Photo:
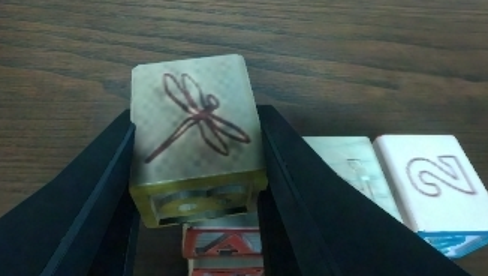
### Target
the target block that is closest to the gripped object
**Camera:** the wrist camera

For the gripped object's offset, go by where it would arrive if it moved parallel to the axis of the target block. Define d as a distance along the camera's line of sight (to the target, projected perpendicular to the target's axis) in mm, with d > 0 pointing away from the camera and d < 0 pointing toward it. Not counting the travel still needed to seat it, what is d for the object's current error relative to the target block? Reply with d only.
-4.1

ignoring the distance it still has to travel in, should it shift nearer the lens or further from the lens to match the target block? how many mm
further from the lens, 4.1 mm

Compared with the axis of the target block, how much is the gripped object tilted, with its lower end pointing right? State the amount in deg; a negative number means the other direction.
5

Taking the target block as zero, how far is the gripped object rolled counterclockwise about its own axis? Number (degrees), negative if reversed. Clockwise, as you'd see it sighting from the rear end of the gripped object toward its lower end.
6

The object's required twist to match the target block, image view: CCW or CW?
CW

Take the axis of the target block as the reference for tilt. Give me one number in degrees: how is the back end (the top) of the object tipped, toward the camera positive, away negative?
+4°

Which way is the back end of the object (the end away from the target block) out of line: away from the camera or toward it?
Toward it

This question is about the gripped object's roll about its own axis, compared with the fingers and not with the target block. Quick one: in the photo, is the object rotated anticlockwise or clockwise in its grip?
It's rotated anticlockwise in its grip.

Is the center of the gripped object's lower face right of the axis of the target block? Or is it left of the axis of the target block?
left

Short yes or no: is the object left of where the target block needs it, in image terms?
Yes

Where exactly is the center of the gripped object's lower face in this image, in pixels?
(197, 162)

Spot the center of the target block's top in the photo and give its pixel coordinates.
(236, 173)

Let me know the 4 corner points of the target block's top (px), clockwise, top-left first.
(189, 126), (274, 128), (292, 230), (188, 229)

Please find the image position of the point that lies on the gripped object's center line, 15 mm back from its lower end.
(196, 139)

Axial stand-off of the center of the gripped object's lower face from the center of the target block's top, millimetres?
8.1 mm

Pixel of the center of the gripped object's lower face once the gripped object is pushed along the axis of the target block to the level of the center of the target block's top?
(195, 174)
